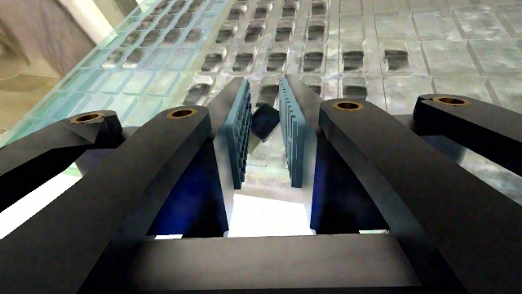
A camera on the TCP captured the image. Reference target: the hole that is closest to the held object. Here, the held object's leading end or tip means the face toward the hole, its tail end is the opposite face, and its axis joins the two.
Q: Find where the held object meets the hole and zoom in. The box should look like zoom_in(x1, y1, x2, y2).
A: zoom_in(210, 90, 310, 190)
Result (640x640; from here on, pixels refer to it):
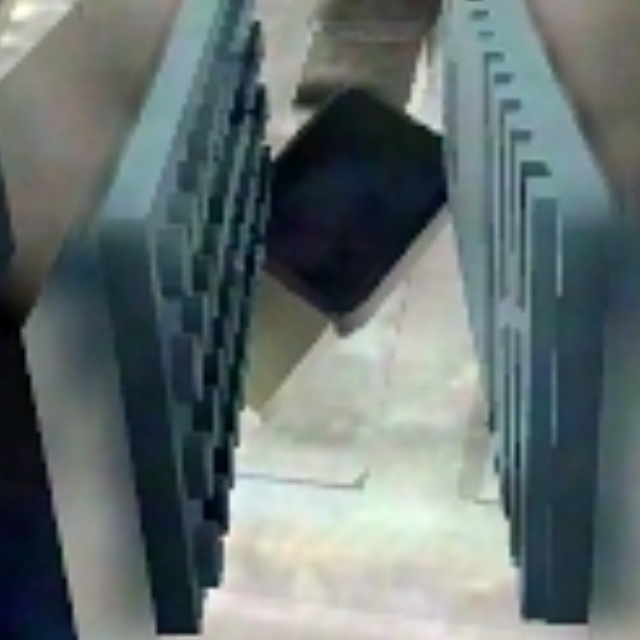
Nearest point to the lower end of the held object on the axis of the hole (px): x=285, y=270
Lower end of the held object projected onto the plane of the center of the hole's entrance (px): x=325, y=307

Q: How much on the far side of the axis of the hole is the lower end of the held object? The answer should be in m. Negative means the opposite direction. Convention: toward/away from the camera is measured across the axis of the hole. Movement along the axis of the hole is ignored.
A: -0.0006

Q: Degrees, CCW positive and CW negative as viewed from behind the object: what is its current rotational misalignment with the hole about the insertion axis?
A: -27.7°

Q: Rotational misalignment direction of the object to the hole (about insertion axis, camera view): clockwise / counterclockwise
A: clockwise
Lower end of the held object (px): x=314, y=268
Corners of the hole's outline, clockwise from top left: x=241, y=162, x=432, y=172, x=366, y=485, x=149, y=461
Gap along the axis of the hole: 0.0060 m
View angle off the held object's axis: 23.1 deg
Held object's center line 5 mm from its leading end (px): x=310, y=245
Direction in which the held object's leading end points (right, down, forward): [0.06, 0.32, 0.95]
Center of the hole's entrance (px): x=298, y=309

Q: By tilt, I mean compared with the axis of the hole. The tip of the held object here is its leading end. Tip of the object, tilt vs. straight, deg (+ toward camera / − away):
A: -15.2°

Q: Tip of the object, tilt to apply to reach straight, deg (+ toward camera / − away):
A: 15.2°
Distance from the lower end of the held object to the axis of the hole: 0.0026 m
